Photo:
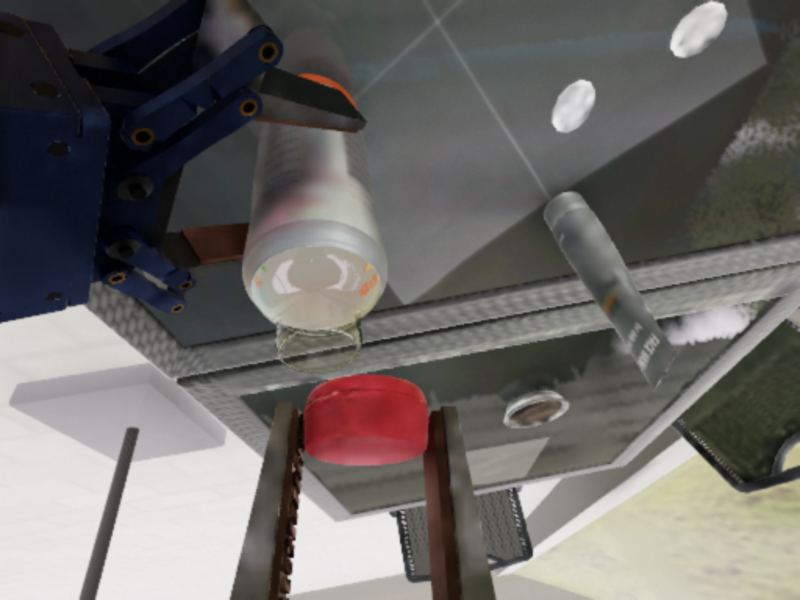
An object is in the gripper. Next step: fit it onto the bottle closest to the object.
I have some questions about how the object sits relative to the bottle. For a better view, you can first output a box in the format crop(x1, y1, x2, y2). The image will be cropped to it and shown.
crop(260, 240, 520, 500)
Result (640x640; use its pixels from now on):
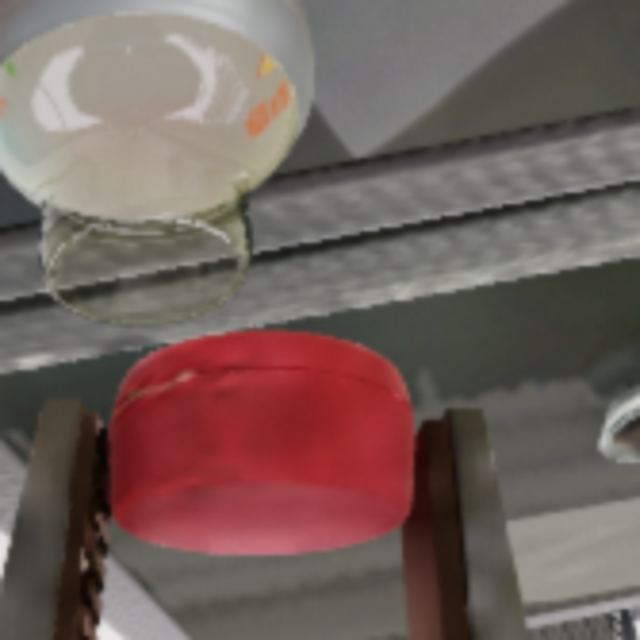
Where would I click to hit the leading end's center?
[264, 384]
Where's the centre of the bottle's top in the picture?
[149, 275]
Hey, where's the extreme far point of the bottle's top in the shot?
[156, 326]
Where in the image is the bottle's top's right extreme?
[250, 266]
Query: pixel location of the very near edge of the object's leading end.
[266, 325]
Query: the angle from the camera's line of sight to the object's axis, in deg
69
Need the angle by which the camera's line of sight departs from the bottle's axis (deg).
57
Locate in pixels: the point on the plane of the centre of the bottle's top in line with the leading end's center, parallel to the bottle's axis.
[250, 251]
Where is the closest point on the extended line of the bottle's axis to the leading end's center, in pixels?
[153, 409]
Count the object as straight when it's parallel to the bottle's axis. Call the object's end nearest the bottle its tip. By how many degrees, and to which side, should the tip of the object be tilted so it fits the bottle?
7° to the left
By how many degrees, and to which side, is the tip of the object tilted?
7° to the right
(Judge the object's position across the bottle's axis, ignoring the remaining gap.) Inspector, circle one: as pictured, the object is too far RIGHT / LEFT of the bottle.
Right
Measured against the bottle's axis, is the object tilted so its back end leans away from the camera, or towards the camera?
Away
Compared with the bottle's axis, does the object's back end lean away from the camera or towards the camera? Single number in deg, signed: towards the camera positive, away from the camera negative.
-5
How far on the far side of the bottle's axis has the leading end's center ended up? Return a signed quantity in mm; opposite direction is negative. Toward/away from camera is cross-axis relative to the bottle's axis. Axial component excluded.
-3.9
